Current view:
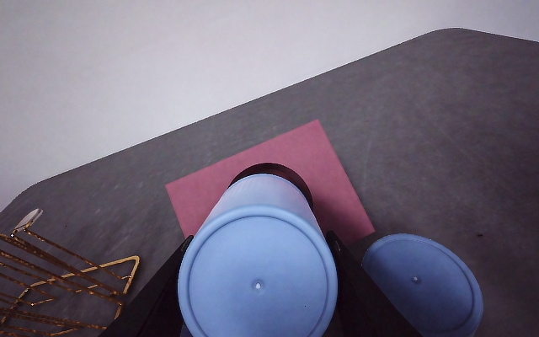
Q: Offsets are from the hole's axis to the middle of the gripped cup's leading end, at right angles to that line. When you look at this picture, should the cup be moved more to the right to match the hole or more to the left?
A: right

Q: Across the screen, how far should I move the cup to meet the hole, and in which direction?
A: 5 mm to the right

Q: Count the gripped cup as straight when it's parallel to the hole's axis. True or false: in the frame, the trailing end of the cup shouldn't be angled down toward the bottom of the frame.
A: True

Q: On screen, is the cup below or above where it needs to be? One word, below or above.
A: below

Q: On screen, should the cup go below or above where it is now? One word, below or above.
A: above

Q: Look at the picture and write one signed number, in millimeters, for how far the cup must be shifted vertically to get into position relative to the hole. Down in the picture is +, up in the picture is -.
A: -13 mm
